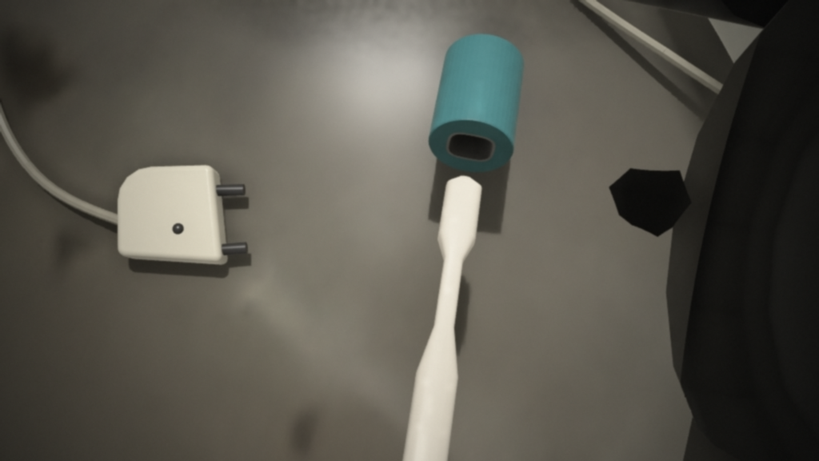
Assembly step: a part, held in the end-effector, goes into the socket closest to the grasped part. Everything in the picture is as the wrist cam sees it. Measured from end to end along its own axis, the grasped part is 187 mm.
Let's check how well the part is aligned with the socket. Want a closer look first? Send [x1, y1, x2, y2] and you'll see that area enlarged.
[360, 70, 570, 280]
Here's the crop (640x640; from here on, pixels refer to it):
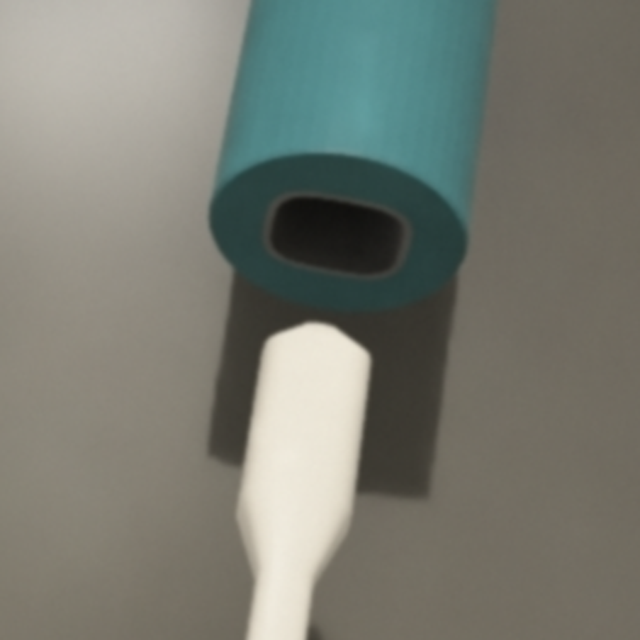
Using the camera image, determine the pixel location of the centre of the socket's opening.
(336, 236)
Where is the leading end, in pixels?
(319, 334)
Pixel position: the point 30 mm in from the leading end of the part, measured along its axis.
(286, 564)
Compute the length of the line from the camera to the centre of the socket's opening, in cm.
24.0 cm
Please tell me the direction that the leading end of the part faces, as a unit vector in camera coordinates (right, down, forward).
[0.16, -0.84, 0.52]
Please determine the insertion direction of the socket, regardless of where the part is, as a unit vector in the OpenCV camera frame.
[0.17, -0.86, 0.48]
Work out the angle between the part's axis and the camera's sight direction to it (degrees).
53.2 degrees
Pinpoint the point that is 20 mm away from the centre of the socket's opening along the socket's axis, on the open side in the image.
(313, 376)
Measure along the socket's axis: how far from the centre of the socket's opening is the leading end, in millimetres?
17.7 mm
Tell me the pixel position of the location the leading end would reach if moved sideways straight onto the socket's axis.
(316, 359)
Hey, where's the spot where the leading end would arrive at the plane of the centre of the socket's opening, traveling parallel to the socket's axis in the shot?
(339, 209)
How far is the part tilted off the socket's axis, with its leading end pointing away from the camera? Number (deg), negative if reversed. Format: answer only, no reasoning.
2.7
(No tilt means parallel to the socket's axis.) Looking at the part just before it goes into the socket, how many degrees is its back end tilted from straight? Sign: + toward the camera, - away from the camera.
+2.7°
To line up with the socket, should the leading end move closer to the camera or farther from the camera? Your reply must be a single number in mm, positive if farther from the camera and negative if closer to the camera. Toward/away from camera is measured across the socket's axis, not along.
5.2
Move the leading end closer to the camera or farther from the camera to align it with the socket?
farther
